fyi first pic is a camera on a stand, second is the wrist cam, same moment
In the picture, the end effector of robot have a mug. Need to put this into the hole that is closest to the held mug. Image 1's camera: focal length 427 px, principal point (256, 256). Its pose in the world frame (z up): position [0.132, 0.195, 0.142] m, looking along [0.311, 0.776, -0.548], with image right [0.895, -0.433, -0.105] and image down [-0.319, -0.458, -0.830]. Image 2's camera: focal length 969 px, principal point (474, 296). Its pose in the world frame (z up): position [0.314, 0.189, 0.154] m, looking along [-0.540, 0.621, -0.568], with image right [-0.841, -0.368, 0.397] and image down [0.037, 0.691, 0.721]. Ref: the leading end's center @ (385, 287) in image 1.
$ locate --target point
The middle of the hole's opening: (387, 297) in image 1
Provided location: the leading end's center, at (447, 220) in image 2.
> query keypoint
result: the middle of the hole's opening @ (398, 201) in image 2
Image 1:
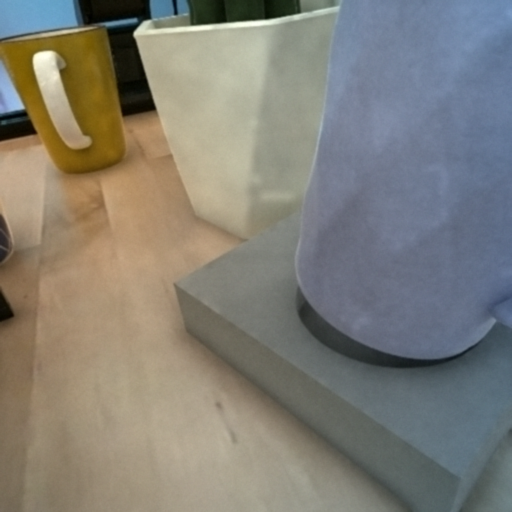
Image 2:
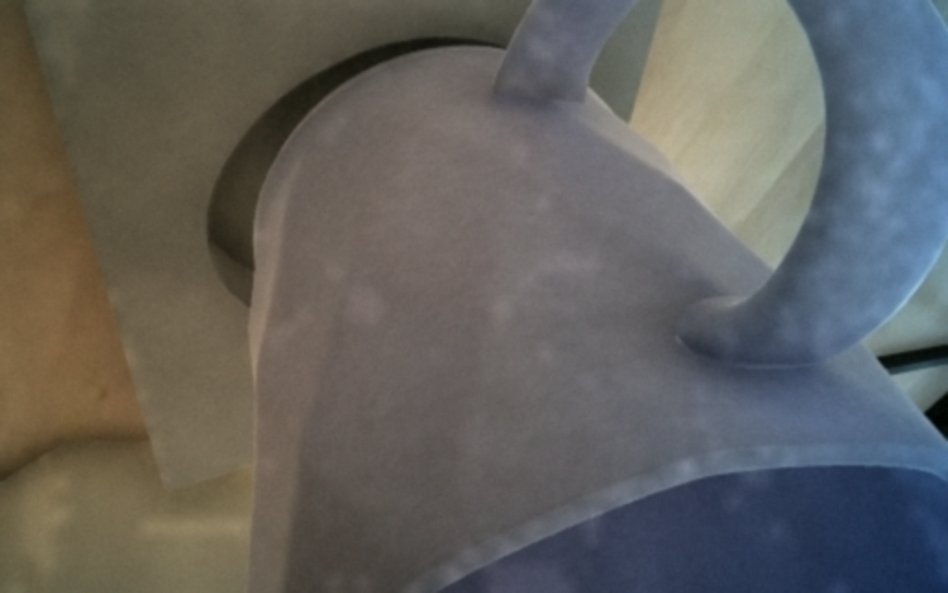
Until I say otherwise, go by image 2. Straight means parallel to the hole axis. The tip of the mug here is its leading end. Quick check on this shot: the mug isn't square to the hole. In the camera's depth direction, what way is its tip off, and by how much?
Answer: Away from the camera, 15.2°

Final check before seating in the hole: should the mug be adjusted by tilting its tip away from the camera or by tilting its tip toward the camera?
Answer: It should be adjusted by tilting its tip 15.2° toward the camera.

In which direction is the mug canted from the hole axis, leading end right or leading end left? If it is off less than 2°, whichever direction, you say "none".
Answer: Right

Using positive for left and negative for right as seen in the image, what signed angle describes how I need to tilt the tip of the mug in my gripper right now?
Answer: 4.2°

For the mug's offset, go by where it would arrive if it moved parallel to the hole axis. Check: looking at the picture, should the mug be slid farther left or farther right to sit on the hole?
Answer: Farther left

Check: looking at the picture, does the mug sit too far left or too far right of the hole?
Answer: Too far right
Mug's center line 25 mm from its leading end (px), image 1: (411, 231)
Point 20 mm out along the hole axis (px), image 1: (390, 254)
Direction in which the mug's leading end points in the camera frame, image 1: [-0.17, 0.80, 0.57]
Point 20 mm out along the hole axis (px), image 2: (438, 276)
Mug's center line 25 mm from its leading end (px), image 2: (481, 302)
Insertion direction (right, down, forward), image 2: [-0.40, -0.72, 0.57]
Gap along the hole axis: 9.6 mm
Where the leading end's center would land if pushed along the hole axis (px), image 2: (428, 186)
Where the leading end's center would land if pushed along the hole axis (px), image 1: (384, 307)
